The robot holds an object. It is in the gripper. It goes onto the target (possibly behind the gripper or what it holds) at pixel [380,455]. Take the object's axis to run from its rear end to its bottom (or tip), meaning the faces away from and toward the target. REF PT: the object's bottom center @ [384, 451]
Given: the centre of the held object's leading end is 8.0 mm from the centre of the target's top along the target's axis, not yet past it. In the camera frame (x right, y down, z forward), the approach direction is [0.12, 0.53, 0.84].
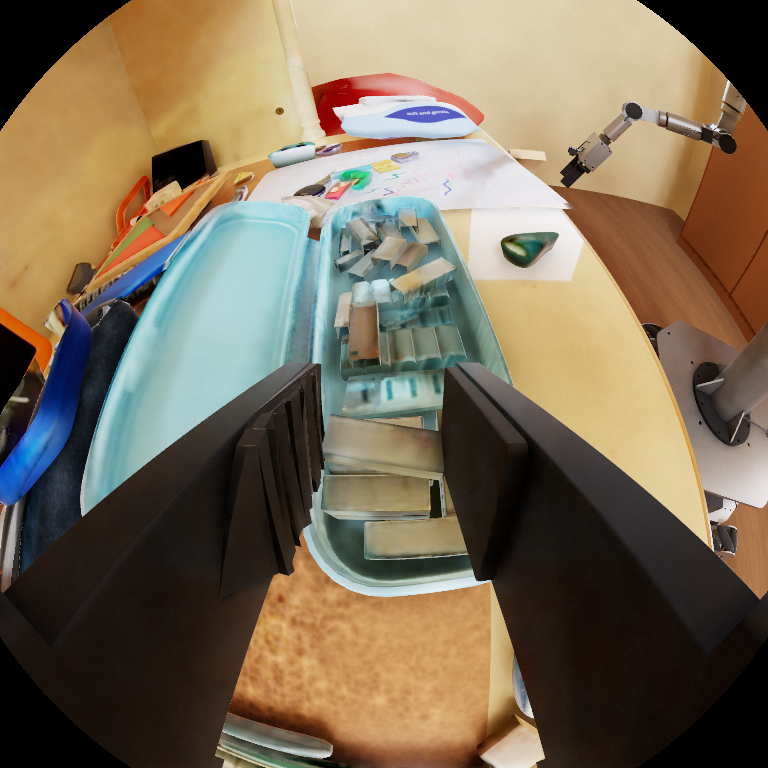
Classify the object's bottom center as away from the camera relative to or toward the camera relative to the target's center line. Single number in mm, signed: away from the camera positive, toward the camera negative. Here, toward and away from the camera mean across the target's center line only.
-2.3
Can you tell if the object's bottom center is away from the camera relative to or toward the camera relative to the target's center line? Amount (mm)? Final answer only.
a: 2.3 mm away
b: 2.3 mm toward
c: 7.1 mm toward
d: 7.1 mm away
b
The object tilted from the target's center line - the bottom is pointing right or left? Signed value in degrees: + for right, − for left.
-7
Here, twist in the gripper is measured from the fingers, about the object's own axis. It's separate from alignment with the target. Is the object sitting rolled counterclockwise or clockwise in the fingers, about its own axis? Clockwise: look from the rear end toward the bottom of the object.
clockwise
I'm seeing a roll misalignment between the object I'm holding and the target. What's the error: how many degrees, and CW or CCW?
9° CW
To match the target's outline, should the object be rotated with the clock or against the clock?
against
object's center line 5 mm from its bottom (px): [384, 444]
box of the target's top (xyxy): [327, 436, 435, 473]
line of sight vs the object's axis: 22 degrees
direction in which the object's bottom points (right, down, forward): [0.00, 0.56, 0.83]
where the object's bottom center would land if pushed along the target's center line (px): [387, 460]
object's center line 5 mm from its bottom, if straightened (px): [382, 445]
